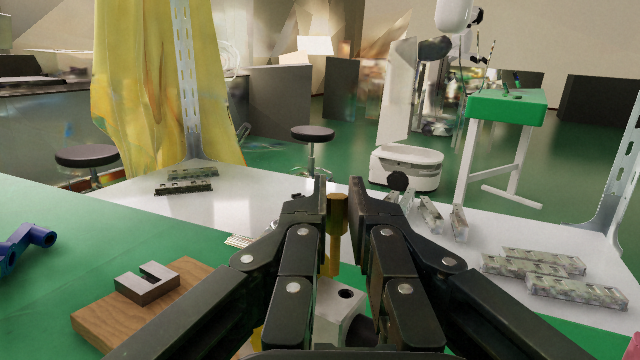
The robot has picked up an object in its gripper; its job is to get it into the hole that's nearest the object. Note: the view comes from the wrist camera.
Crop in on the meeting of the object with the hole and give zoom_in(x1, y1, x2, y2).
zoom_in(280, 220, 400, 340)
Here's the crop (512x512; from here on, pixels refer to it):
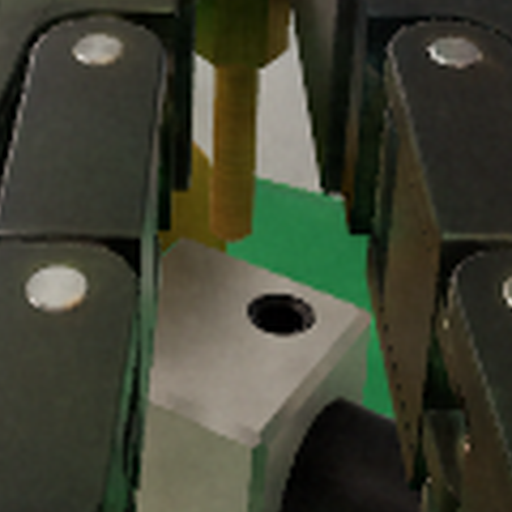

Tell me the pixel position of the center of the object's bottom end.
(231, 234)

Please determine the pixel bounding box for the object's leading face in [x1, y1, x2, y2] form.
[209, 223, 252, 245]

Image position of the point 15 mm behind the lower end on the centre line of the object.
(235, 115)

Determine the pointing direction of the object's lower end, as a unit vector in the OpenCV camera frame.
[-0.02, 0.96, 0.26]

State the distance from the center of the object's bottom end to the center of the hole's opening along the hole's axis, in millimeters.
10.3 mm

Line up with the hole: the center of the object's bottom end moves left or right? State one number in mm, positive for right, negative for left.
+6.5

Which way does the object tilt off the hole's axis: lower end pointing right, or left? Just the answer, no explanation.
Right

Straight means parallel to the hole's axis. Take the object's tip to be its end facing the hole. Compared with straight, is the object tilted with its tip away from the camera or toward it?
It's tilted with its tip toward the camera.

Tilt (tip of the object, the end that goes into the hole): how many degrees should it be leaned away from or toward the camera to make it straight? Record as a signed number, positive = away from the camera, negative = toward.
3.8°
